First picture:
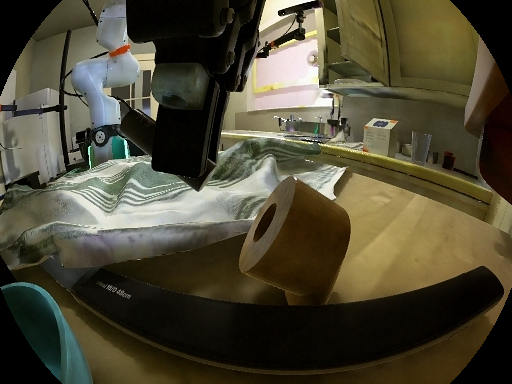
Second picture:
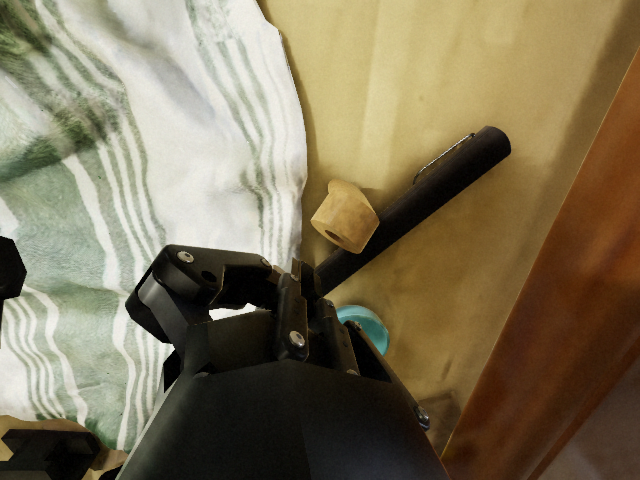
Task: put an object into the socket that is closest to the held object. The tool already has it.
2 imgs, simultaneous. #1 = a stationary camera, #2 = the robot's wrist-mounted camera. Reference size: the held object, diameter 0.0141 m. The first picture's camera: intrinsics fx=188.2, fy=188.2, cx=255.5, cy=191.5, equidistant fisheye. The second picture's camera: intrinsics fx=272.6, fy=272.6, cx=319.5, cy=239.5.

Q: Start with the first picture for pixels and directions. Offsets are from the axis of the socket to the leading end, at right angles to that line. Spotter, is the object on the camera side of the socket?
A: No

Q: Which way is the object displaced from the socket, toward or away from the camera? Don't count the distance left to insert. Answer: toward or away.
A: away

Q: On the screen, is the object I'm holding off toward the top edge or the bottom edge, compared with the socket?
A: top

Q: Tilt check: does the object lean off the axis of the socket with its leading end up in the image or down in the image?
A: down

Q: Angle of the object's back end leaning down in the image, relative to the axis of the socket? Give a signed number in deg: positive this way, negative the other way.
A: -6

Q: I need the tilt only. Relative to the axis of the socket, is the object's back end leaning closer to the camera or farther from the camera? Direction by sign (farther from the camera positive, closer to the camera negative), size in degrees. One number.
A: -1
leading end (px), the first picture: [209, 179]
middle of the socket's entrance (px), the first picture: [264, 222]
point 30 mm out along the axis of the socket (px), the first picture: [198, 185]
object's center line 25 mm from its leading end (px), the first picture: [164, 147]
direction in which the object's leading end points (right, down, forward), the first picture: [0.81, 0.58, 0.13]
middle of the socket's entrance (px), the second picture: [334, 237]
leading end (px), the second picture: [307, 264]
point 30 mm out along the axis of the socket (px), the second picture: [312, 271]
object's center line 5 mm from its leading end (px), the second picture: [303, 270]
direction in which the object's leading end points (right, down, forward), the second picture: [0.54, -0.80, 0.27]
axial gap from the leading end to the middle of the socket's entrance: 28.3 mm
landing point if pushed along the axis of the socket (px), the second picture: [328, 231]
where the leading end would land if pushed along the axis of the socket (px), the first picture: [266, 212]

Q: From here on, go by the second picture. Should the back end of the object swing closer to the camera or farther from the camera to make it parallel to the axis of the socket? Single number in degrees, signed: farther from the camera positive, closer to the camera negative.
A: 6

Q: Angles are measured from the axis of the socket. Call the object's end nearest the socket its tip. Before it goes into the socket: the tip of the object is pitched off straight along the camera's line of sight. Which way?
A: Away from the lens

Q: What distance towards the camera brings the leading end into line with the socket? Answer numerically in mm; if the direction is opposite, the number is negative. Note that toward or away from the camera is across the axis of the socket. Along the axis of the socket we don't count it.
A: -3.7
